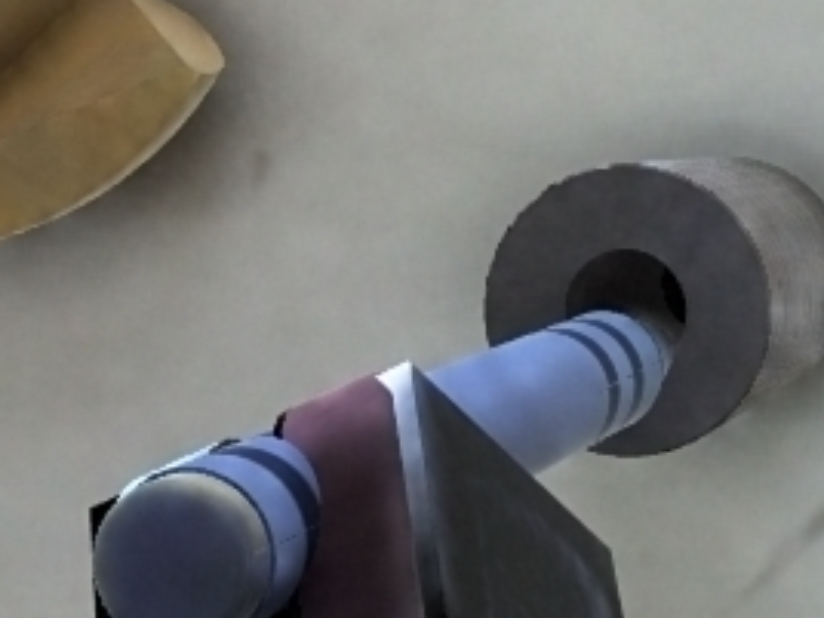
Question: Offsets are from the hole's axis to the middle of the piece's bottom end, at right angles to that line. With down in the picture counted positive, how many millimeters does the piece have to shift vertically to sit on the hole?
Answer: -2.3 mm
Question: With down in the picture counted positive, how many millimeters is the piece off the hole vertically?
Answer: 2.3 mm
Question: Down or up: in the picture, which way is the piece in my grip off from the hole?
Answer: down
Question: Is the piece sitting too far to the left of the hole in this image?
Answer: No
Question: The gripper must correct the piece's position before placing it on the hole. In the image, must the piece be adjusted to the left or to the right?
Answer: To the left
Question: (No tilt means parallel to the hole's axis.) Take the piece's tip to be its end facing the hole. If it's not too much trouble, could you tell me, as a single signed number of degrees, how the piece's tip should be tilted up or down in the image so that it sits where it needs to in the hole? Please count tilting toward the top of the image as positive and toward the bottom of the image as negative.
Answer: -2°
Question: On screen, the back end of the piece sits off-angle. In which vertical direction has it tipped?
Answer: Down
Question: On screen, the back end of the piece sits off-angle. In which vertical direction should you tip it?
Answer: Up
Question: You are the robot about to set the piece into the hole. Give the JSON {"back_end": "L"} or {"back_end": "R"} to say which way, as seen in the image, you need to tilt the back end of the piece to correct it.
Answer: {"back_end": "R"}
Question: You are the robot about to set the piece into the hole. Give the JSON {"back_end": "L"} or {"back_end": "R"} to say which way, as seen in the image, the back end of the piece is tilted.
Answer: {"back_end": "L"}
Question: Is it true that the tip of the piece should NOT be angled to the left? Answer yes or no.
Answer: no
